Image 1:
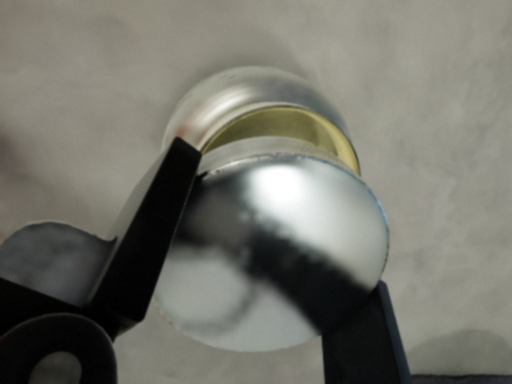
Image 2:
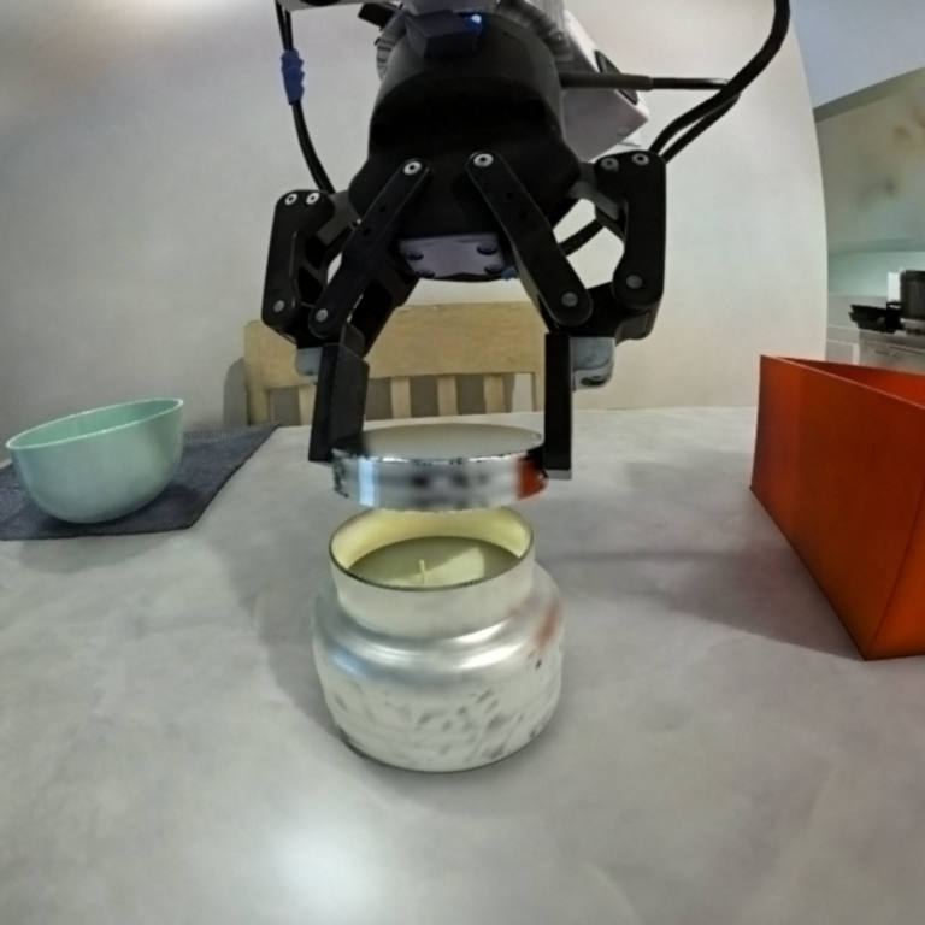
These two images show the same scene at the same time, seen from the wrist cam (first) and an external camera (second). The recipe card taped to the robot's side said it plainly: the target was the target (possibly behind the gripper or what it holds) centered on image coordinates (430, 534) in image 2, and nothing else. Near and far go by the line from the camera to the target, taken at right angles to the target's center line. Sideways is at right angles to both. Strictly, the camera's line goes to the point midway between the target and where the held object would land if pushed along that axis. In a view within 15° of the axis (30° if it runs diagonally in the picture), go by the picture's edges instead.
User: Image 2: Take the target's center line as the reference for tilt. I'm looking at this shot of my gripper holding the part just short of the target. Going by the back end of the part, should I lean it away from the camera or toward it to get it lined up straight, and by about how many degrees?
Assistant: Toward the camera, 5°
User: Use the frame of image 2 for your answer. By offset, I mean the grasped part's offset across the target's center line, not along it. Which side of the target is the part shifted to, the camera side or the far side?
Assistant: The far side, 10.0 mm.
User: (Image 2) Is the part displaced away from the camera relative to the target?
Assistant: Yes
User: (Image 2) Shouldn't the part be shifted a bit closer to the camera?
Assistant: Yes
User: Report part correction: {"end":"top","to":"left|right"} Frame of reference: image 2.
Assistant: {"end":"top","to":"left"}
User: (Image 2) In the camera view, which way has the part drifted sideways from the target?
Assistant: To the right
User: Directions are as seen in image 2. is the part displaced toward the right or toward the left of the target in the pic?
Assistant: toward the right
